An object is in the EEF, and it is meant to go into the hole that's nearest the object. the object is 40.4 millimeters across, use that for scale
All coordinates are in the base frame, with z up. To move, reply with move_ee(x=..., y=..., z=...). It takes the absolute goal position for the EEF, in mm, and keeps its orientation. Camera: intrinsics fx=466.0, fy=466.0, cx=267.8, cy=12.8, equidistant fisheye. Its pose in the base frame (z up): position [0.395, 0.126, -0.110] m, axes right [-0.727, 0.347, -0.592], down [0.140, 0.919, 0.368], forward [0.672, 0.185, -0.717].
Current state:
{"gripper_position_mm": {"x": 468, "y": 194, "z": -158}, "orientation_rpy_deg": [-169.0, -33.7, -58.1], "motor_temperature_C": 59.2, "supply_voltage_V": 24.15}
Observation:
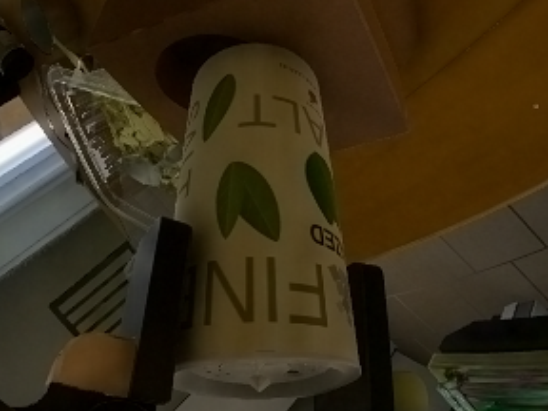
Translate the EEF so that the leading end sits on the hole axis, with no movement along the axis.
move_ee(x=477, y=188, z=-150)
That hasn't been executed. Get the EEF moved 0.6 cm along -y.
move_ee(x=468, y=188, z=-158)
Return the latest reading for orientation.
[-169.0, -33.7, -58.1]
